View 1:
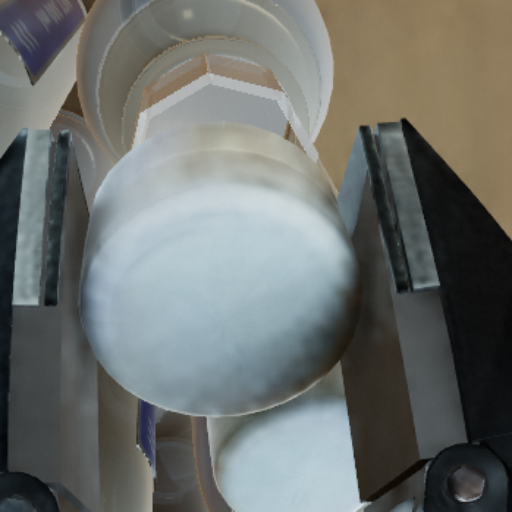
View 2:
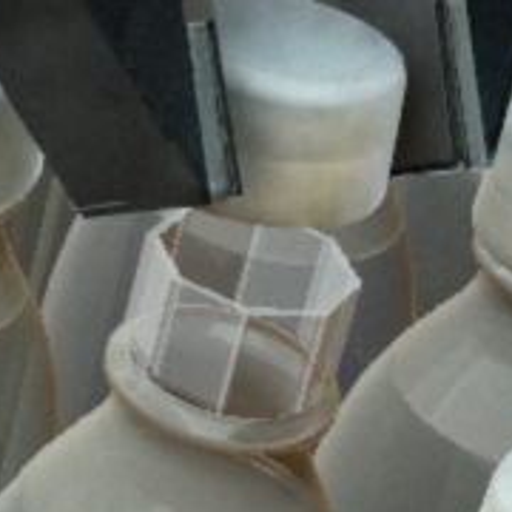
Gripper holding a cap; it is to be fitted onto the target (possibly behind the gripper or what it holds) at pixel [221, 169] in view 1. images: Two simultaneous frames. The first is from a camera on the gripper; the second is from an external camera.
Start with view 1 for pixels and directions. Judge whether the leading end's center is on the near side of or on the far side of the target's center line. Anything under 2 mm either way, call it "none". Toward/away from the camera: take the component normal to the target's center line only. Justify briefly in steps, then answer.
View 1: leading end at (214, 235), target at (221, 169)
View 2: leading end at (254, 172), target at (254, 258)
Let g be the gap along the axis, d the offset away from view 1's camera, and s the offset to the right in view 1
s ≈ -2.2 mm
In view 1 it looks 8.2 mm out along the axis: 0.34 g + 0.94 d + 0.03 s = 8.2
In view 2 it looks 10.1 mm out along the axis: 0.87 g + 0.32 d - 0.37 s = 10.1
Solving: g = 8.6 mm, d = 5.7 mm
So: far side
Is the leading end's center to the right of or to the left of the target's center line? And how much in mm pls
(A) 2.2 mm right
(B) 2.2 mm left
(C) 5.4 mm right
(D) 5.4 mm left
B
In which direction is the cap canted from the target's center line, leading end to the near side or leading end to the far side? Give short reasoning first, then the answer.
If it were straight, the cap would be seen about 25° from end-on
It's seen about 31° from end-on
Its rear end leans 31 - 25 = 6° to the far side, so its leading end points to the near side
So: near side
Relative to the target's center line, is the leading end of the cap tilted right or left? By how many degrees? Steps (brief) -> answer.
Leading end at (214, 235)
10 mm back along its center line: (219, 280)
If it were straight, that would be at (219, 272)
The difference has a component of 2.0 px left
At about 8.56 px/mm, that's 2.0 / 8.56 = 0.2 mm
Its rear end leans asin(0.2 / 10) = 1° that way, so its leading end points right
So: 1° right
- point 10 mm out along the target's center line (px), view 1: (226, 196)
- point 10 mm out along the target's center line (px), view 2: (273, 188)
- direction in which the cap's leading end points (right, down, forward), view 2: [-0.18, 0.88, 0.44]
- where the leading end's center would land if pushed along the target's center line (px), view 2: (238, 232)
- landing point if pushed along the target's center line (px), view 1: (211, 209)
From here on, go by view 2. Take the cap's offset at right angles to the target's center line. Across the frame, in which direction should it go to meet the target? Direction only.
right
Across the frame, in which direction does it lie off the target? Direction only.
left
